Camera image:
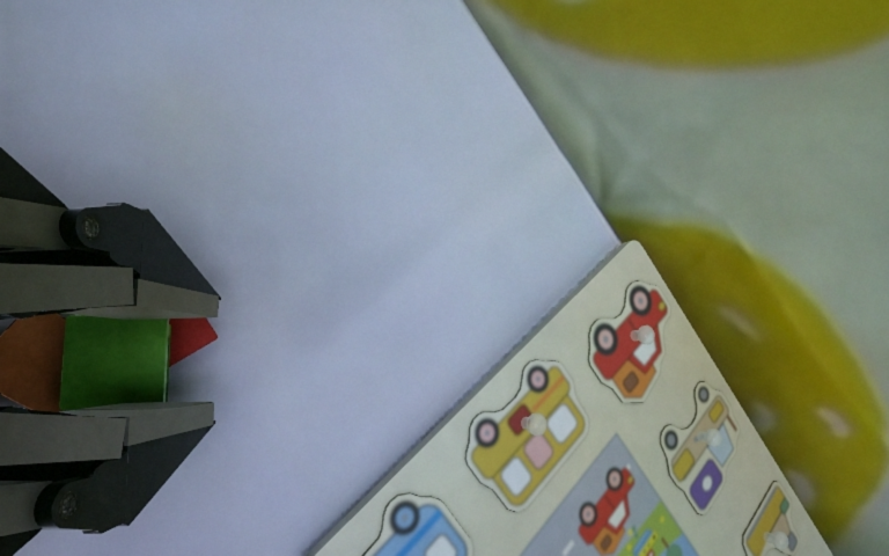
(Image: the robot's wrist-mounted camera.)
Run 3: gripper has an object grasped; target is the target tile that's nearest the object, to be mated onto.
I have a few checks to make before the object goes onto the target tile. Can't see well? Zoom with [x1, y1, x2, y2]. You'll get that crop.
[0, 270, 190, 460]
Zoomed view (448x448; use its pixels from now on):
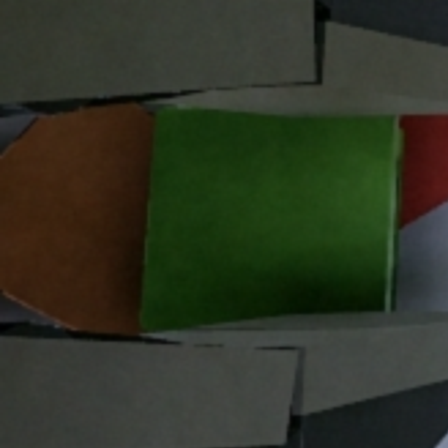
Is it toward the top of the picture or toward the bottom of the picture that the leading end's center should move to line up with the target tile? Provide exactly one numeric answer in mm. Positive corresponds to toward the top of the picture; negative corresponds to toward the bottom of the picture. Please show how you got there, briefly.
Leading end at (278, 215), target tile at (288, 225)
Gap along the axis ≈ 12.6 mm
Pushed straight on, it lands at (281, 217)
Its miss has a component of 8.1 px toward the top of the picture
Scale that way ≈ 7.89 px/mm
Offset = 8.1 / 7.89 = 1.0 mm
Final answer: -1.0
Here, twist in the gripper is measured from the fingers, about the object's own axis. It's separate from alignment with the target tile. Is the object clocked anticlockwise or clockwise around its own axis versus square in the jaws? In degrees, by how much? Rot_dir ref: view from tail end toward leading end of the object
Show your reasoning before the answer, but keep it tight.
Across its leading end, its midline runs from (271, 324) to (284, 109)
Square in the fingers, that would run from (271, 324) to (285, 109)
So it's rolled about 0°
Final answer: 0 deg
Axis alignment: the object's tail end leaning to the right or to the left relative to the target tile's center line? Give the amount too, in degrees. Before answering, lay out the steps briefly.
Leading end at (278, 215)
10 mm back along its center line: (251, 215)
If it were straight, that would be at (275, 214)
The difference has a component of 24.3 px to the left
At about 10.23 px/mm, that's 24.3 / 10.23 = 2.4 mm
Its tail end leans asin(2.4 / 10) = 14° that way, so its leading end points to the right
Final answer: left, 14 deg
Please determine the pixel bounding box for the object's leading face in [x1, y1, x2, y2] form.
[148, 108, 400, 329]
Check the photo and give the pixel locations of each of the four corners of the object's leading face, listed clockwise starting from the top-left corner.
(164, 109), (400, 108), (390, 320), (148, 329)
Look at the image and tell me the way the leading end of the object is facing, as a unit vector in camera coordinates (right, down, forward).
[-0.25, 0.14, 0.96]
